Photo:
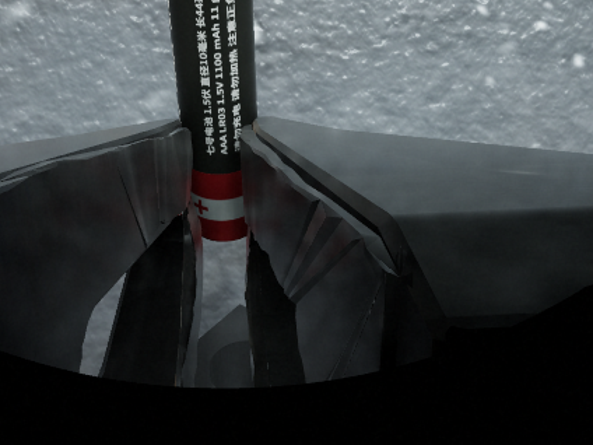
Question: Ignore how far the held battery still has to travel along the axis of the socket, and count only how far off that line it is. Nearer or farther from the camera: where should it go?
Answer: farther
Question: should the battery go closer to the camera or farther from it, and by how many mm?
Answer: farther from the camera, 2.0 mm
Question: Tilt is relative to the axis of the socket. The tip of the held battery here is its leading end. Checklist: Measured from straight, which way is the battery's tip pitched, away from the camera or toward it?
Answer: The tip is pitched 7° away from the camera.
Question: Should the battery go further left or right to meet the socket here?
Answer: right
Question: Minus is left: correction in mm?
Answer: 1.8 mm
